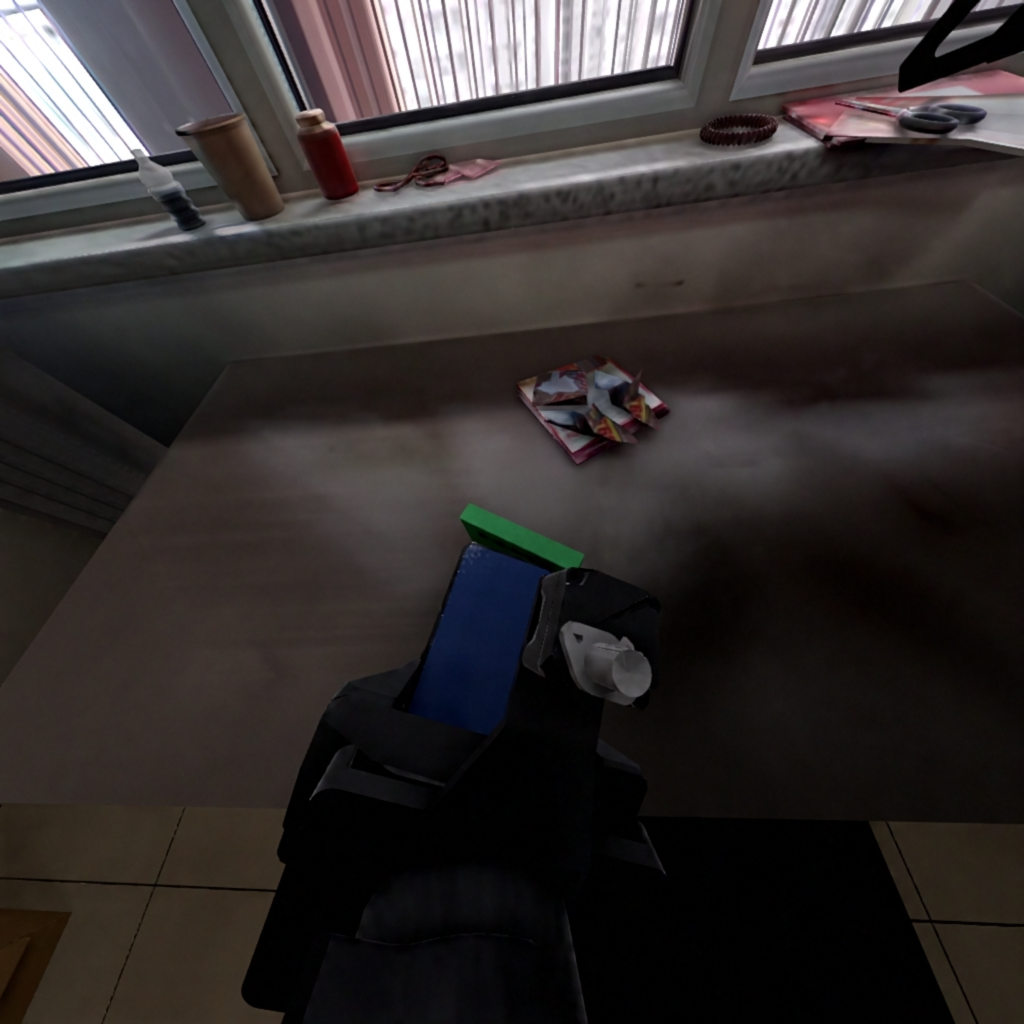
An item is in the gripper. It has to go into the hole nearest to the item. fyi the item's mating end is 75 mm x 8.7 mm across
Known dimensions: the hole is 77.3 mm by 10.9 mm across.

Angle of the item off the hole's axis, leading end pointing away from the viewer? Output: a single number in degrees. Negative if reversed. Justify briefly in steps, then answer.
If it were straight, the item would be seen about 75° from end-on
It's seen about 65° from end-on
Its tail end leans 75 - 65 = 10° toward the viewer, so its leading end points away from the viewer
Final answer: 10
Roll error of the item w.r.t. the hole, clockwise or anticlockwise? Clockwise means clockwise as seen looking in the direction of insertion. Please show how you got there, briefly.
Across its leading end, its midline runs from [471, 541] to [552, 570]
Matched to the hole, that would run from [471, 548] to [555, 564]
So it's rolled about 20° clockwise
Final answer: clockwise
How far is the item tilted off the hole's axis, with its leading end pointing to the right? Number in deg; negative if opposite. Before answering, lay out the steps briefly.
Leading end at [512, 556]
50 mm back along its center line: [494, 622]
If it were straight, that would be at [478, 616]
The difference has a component of 16.8 px to the right
At about 1.46 px/mm, that's 16.8 / 1.46 = 11.5 mm
Its tail end leans asin(11.5 / 50) = 13° that way, so its leading end points to the left
Final answer: -13
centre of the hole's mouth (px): [515, 551]
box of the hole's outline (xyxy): [477, 531, 557, 572]
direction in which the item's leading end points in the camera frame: [0.24, -0.81, 0.54]
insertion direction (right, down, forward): [0.48, -0.79, 0.38]
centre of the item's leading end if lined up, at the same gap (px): [508, 563]
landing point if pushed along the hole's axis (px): [519, 543]
